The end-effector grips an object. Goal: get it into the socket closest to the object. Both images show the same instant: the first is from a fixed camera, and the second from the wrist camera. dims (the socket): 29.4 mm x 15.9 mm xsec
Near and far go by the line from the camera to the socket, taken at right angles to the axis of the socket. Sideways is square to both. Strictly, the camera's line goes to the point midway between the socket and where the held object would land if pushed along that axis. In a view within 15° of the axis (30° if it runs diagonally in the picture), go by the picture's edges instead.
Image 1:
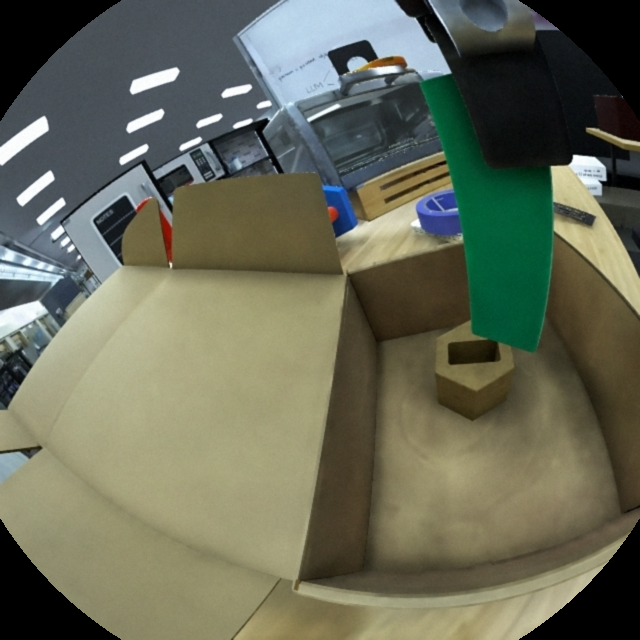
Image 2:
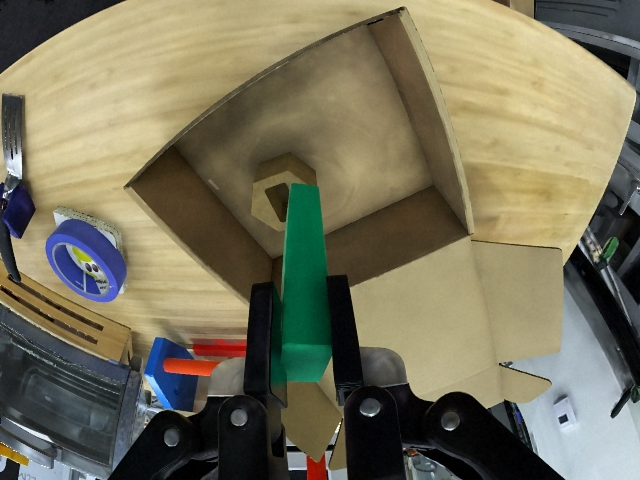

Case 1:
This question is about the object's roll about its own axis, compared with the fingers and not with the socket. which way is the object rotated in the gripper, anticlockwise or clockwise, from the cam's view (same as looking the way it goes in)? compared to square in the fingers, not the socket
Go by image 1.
clockwise

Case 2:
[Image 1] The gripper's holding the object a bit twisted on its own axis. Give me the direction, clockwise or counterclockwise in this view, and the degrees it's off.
Clockwise, 15°

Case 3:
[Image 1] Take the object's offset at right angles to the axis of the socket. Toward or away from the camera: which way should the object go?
Away from the camera

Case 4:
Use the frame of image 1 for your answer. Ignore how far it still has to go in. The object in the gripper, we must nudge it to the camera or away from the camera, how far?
Away from the camera, 15.7 mm.

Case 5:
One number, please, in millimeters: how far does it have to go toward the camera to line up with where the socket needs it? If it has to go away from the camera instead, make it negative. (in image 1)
-15.7 mm

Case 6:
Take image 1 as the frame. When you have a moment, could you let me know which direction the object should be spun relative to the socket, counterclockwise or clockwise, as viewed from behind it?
Counterclockwise

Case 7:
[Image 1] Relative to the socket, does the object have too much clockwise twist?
Yes.

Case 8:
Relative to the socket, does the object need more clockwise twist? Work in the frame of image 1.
No.

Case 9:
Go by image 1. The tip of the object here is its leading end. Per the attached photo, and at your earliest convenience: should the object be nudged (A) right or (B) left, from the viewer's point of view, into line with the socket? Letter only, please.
B

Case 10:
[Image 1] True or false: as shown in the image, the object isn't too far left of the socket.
True

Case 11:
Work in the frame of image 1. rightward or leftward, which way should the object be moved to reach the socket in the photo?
leftward
